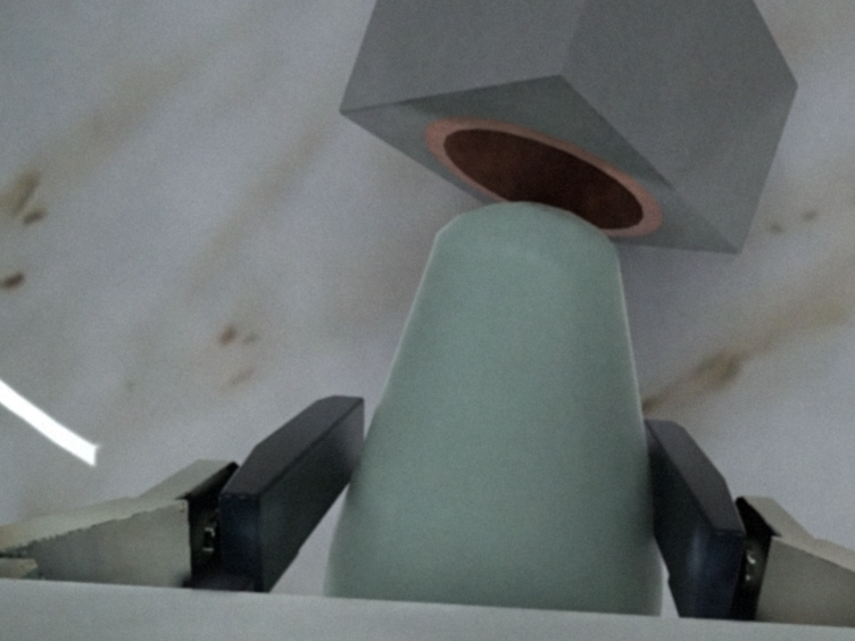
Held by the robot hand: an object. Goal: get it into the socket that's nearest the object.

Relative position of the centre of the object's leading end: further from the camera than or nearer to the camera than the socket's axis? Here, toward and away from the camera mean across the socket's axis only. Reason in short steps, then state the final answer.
Leading end at [533, 203], socket at [543, 185]
Gap along the axis ≈ 8.2 mm
Pushed straight in, it lands at [547, 161]
Its miss has a component of 23.8 px nearer to the camera
Scale that way ≈ 1.69 px/mm
Offset = 23.8 / 1.69 = 14.1 mm
Answer: nearer

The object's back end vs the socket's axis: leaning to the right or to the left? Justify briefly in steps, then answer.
Leading end at [533, 203]
50 mm back along its center line: [508, 451]
If it were straight, that would be at [446, 455]
The difference has a component of 59.7 px to the right
At about 5.07 px/mm, that's 59.7 / 5.07 = 11.8 mm
Its back end leans asin(11.8 / 50) = 14° that way, so its leading end points to the left
Answer: right

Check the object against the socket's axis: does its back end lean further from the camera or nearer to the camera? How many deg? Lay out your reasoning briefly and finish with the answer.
If it were straight, the object would be seen about 74° from end-on
It's seen about 87° from end-on
Its back end leans 87 - 74 = 13° further from the camera, so its leading end points nearer to the camera
Answer: further, 13°
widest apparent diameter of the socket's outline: 214 px
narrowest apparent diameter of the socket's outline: 69 px
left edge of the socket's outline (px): [443, 146]
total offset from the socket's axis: 14.1 mm
